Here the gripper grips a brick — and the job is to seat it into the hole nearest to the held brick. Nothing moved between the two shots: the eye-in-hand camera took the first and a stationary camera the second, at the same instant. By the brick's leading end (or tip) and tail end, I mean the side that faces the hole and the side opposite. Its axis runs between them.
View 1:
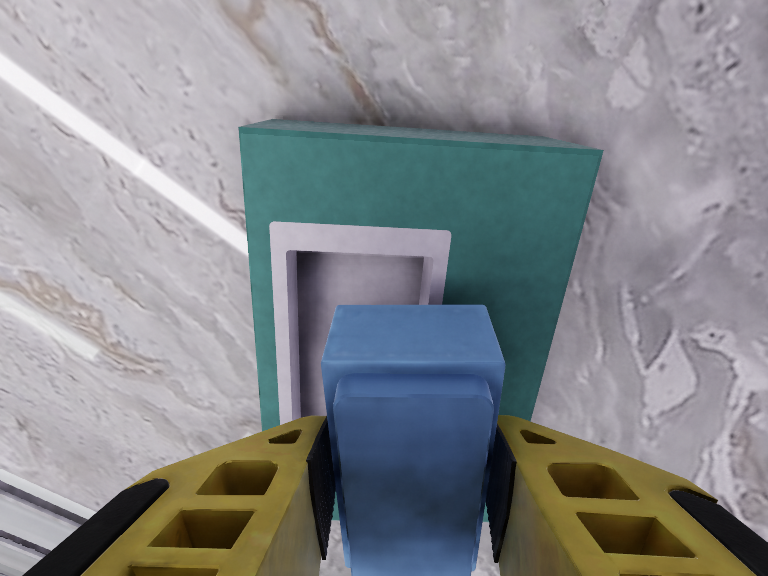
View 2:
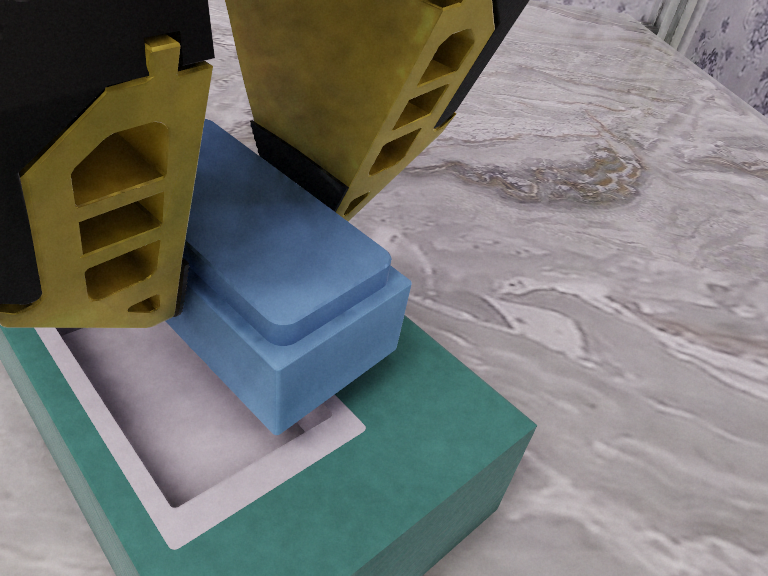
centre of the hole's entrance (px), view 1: (355, 370)
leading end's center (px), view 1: (409, 415)
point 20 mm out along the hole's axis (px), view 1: (353, 424)
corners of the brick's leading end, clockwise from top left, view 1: (335, 304), (486, 304), (465, 499), (353, 497)
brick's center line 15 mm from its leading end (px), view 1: (410, 467)
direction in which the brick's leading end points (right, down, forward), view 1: [0.04, -0.48, 0.88]
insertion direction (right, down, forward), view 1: [-0.03, -0.42, 0.91]
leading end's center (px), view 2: (240, 295)
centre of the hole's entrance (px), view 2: (175, 351)
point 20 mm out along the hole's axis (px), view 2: (167, 279)
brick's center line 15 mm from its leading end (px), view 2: (237, 241)
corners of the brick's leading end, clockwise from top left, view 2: (92, 245), (215, 196), (398, 348), (276, 437)
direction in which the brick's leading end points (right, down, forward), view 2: [-0.14, 0.71, 0.69]
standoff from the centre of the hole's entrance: 12 mm
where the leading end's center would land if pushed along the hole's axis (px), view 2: (240, 337)
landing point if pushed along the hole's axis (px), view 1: (405, 383)
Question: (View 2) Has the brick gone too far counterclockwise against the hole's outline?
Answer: Yes
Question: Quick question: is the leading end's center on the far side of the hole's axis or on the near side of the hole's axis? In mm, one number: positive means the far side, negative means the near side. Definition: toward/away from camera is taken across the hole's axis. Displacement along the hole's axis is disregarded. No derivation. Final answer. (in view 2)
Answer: 3
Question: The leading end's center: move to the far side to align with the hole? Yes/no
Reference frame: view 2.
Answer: no
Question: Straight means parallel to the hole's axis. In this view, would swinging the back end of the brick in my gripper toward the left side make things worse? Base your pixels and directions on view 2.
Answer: Yes
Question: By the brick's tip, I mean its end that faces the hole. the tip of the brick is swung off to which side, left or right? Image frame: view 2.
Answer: right
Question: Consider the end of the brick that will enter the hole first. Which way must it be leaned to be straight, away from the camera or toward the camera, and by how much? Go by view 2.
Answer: Toward the camera, 5°
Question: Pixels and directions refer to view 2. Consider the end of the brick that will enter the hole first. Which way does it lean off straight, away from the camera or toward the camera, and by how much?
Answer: Away from the camera, 5°
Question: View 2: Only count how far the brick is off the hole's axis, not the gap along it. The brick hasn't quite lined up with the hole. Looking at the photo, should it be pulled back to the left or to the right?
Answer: It should be pulled back to the left.
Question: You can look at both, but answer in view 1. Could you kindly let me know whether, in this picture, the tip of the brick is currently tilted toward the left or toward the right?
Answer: The tip is tilted toward the right.
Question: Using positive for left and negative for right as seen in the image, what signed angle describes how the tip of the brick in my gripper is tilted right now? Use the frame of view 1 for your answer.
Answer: -4°
